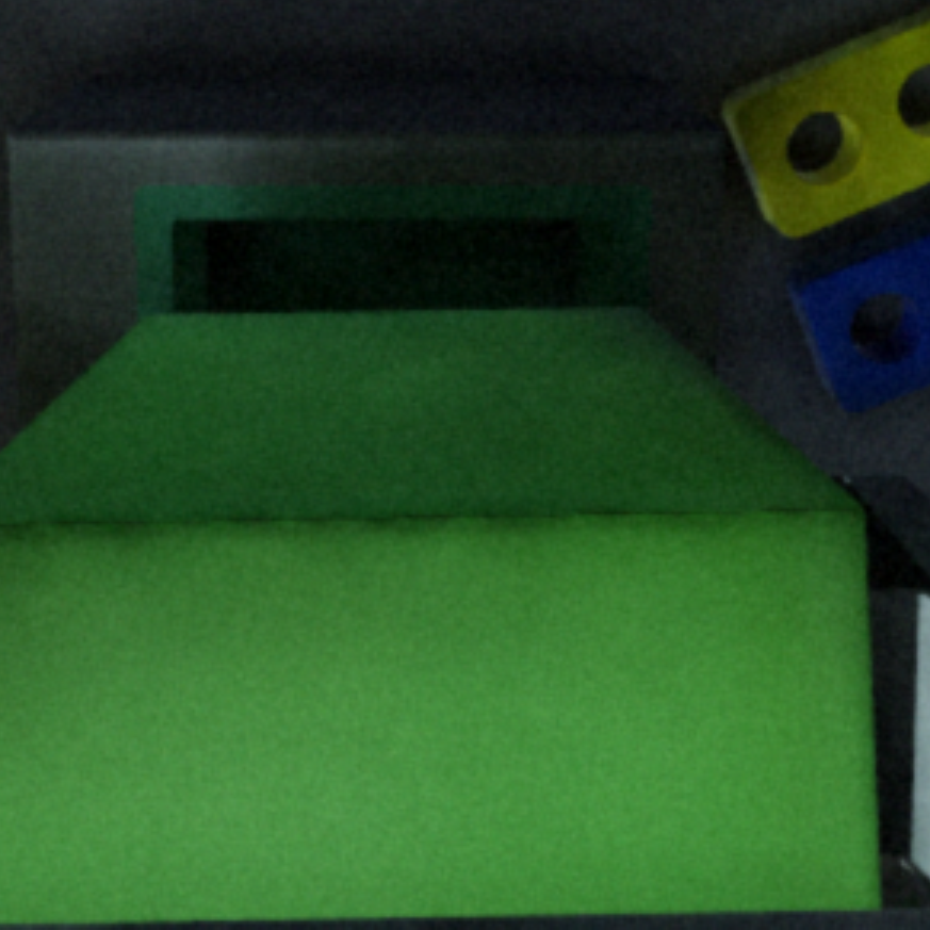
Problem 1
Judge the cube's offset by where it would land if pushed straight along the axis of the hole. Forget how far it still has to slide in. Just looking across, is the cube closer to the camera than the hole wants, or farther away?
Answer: farther away

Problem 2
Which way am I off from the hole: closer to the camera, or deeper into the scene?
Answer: Deeper into the scene.

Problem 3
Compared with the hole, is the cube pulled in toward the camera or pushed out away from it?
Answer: Pushed out

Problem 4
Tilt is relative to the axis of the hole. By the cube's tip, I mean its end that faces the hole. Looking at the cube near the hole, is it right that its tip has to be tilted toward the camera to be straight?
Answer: Yes

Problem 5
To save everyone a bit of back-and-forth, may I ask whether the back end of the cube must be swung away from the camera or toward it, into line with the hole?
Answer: Away

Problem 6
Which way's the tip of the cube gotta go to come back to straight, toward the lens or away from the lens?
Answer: Toward
